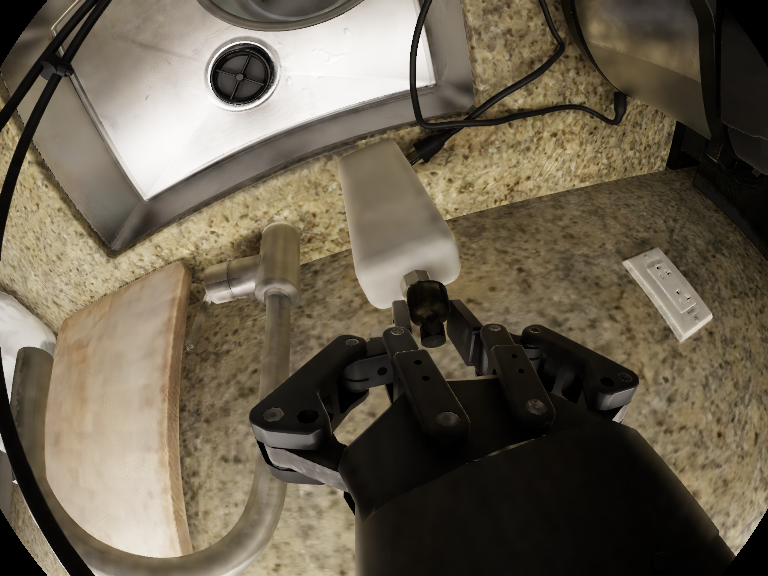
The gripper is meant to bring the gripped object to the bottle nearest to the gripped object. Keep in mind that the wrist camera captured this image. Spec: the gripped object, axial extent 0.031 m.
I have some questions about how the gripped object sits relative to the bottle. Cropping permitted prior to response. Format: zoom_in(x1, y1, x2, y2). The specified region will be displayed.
zoom_in(360, 230, 480, 350)
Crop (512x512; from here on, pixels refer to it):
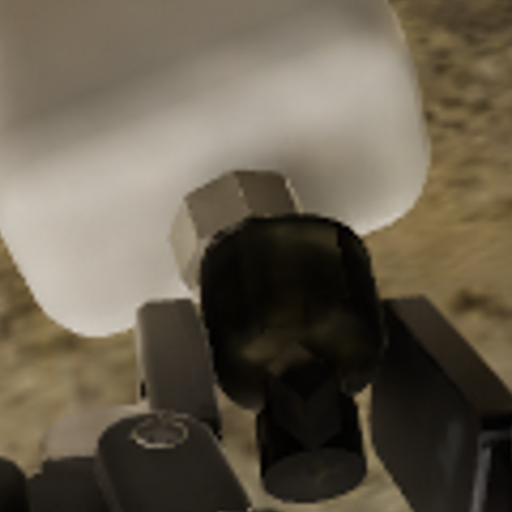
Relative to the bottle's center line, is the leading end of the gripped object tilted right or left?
right
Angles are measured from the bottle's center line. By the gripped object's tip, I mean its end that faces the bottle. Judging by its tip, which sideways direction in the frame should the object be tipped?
Left
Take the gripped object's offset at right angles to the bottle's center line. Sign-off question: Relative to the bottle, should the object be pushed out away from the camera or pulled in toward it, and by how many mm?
Out away from the camera, 4 mm
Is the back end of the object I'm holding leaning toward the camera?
No.
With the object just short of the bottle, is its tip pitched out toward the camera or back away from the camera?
Out toward the camera
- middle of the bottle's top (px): [251, 264]
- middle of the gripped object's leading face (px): [284, 271]
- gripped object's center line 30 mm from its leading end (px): [314, 476]
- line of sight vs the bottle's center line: 51°
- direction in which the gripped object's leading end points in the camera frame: [-0.05, -0.81, 0.58]
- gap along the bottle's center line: 0.006 m
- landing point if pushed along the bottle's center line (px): [271, 238]
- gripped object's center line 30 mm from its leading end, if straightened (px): [351, 457]
